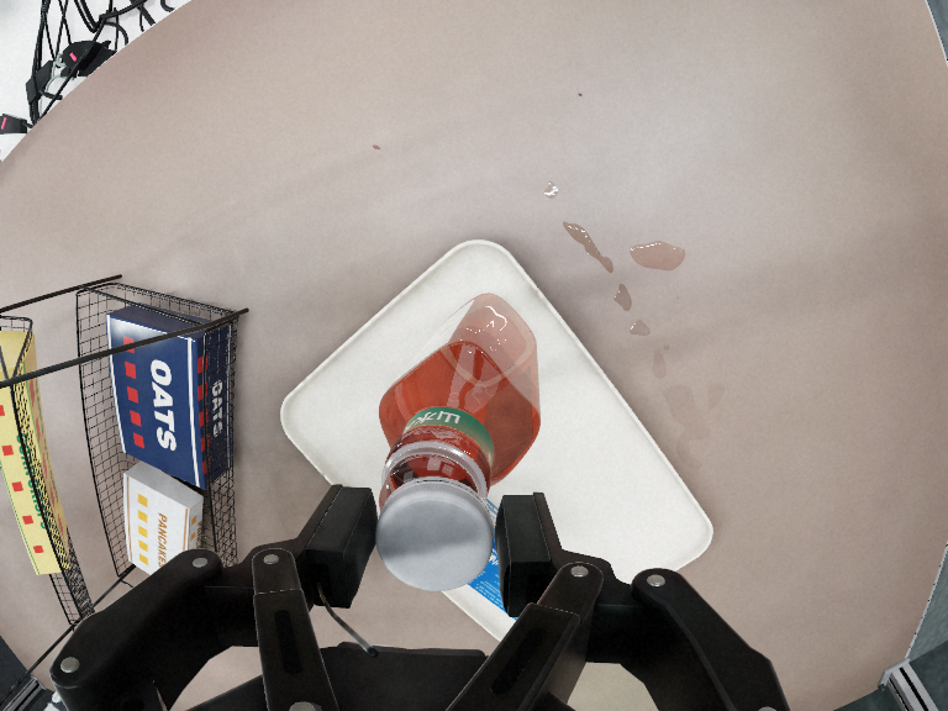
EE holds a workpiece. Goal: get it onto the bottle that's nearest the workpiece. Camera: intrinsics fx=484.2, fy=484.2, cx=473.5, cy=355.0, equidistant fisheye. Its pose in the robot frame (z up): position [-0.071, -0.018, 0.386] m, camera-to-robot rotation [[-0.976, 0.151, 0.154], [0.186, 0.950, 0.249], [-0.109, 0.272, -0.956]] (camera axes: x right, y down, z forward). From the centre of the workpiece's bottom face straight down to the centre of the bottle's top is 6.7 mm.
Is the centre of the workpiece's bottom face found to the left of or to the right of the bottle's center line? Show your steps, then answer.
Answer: Leading end at (436, 529), bottle at (426, 509)
Gap along the axis ≈ 6.7 mm
Pushed straight on, it lands at (439, 518)
Its miss has a component of 15.3 px right
Scale that way ≈ 2.8 px/mm
Offset = 15.3 / 2.8 = 5.5 mm
=> right
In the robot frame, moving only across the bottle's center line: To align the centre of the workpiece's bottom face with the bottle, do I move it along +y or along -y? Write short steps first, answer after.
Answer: Move right ≈ -5.5 mm, along [-0.89, 0.46, 0.00]
Move to the far side ≈ -2.1 mm, along [0.46, 0.89, 0.00]
y: -5.5 × 0.46 + -2.1 × 0.89 = -4.4 mm
=> -y
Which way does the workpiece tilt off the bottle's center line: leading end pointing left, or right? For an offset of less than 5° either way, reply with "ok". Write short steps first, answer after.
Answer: Leading end at (436, 529)
10 mm back along its center line: (433, 543)
If it were straight, that would be at (430, 546)
The difference has a component of 1.7 px right
At about 3.05 px/mm, that's 1.7 / 3.05 = 0.6 mm
Its rear end leans asin(0.6 / 10) = 3° that way, so its leading end points left
=> ok
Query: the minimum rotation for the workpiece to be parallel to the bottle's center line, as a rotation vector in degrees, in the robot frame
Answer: [-8, 8, 0]
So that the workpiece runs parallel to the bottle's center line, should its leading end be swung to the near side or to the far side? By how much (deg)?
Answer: 11° to the near side
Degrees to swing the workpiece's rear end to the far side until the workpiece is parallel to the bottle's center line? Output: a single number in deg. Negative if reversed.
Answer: 11
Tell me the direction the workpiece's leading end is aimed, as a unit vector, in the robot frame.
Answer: [0.13, 0.14, -0.98]
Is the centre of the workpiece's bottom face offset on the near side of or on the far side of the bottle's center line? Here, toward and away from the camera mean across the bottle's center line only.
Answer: far side
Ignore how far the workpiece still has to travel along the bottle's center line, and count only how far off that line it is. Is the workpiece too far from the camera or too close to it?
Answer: Too far from the camera, by 2.1 mm.
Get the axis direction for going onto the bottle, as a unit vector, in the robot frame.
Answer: [0.00, 0.00, -1.00]
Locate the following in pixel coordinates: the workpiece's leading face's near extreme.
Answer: (452, 479)
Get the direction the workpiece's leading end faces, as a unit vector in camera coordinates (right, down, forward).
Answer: [0.00, -0.12, 0.99]
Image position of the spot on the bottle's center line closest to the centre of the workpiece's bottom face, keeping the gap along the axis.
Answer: (422, 520)
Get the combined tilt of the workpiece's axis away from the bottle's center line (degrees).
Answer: 11
